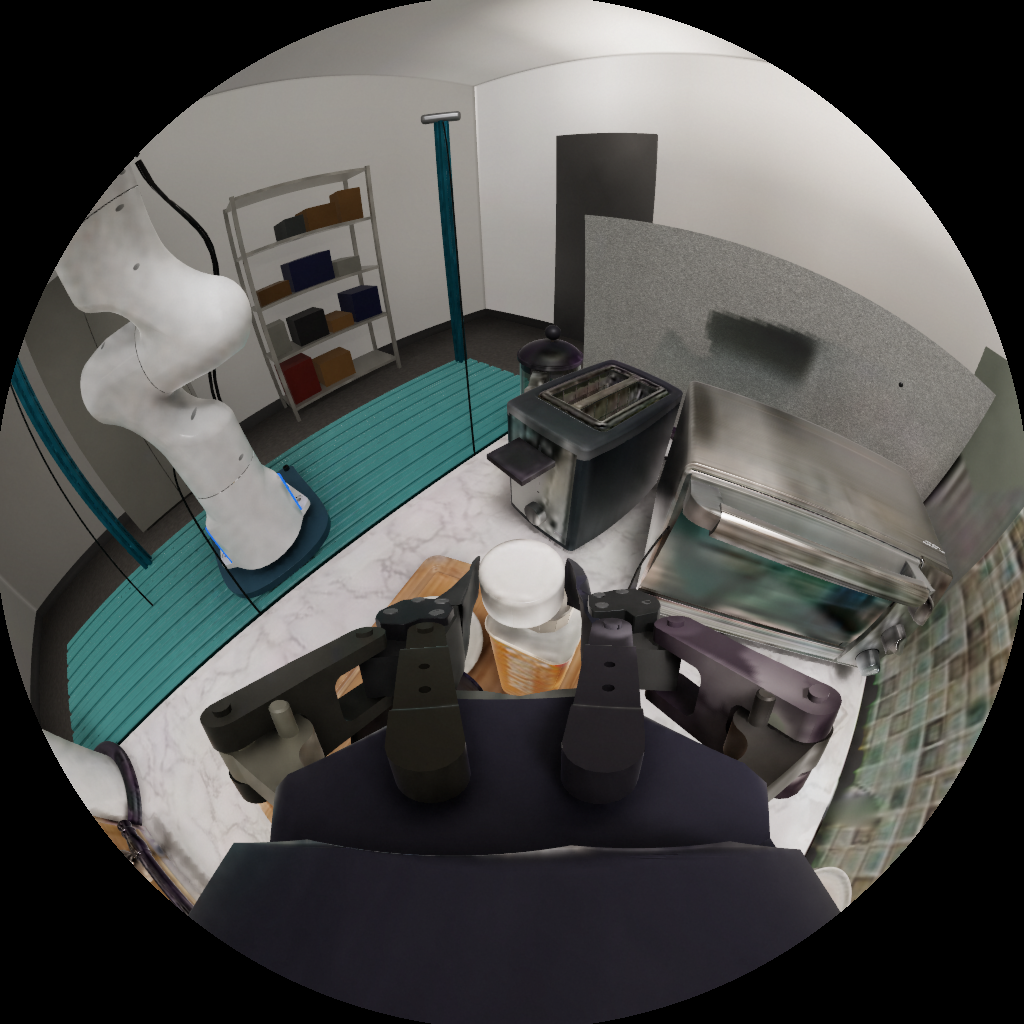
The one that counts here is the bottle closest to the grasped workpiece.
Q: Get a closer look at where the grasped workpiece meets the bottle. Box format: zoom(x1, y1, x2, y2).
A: zoom(410, 500, 620, 710)
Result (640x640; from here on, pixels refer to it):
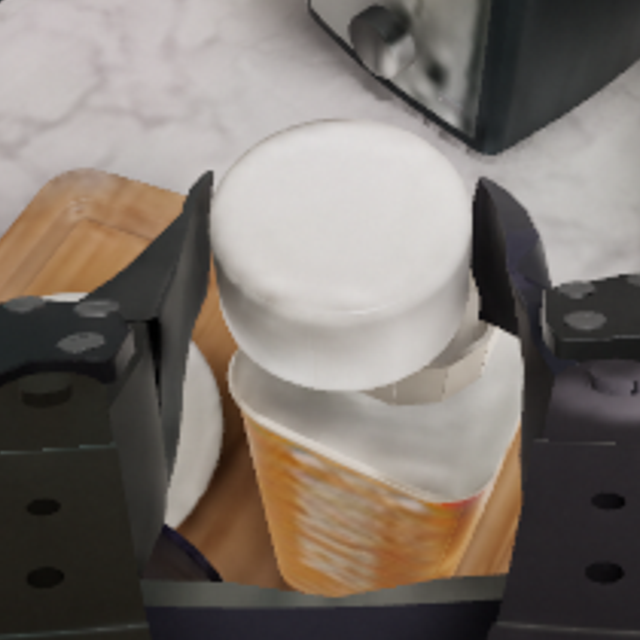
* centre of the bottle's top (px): [413, 286]
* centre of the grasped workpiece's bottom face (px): [344, 288]
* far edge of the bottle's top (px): [416, 206]
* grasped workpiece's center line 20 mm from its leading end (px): [342, 213]
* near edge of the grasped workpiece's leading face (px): [334, 395]
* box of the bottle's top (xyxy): [320, 208, 507, 371]
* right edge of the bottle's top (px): [508, 290]
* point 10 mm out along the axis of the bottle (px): [416, 260]
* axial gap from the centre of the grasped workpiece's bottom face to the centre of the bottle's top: 23 mm
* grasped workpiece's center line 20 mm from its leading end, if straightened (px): [344, 226]
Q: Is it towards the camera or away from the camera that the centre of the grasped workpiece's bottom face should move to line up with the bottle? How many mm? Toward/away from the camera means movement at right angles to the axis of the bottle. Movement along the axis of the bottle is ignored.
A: away, 14 mm
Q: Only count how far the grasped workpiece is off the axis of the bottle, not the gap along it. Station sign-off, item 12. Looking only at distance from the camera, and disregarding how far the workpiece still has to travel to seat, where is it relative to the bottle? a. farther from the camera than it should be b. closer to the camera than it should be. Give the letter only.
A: b
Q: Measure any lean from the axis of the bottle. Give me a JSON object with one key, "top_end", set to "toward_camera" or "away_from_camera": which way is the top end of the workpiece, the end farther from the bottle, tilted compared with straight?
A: {"top_end": "away_from_camera"}
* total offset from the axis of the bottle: 19 mm
